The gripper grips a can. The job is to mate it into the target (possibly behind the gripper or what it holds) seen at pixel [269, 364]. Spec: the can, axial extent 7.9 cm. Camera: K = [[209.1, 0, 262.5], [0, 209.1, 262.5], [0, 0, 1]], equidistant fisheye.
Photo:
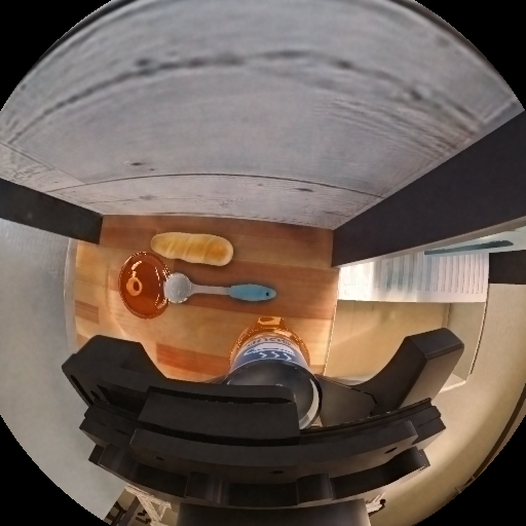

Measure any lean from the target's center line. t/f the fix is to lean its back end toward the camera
false
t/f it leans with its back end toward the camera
true
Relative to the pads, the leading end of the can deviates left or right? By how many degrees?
1° right
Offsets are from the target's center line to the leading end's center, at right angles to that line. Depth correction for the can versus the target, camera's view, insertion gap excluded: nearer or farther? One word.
farther
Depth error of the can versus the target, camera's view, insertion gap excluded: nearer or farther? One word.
nearer
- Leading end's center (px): (269, 363)
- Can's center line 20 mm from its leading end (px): (269, 370)
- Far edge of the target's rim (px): (270, 396)
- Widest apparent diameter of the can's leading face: 66 px
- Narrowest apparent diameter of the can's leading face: 59 px
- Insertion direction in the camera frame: [0.02, 0.03, 1.00]
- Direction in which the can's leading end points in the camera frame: [0.02, 0.11, 0.99]
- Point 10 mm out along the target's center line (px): (269, 369)
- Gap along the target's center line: 8.3 mm
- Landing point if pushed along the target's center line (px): (269, 359)
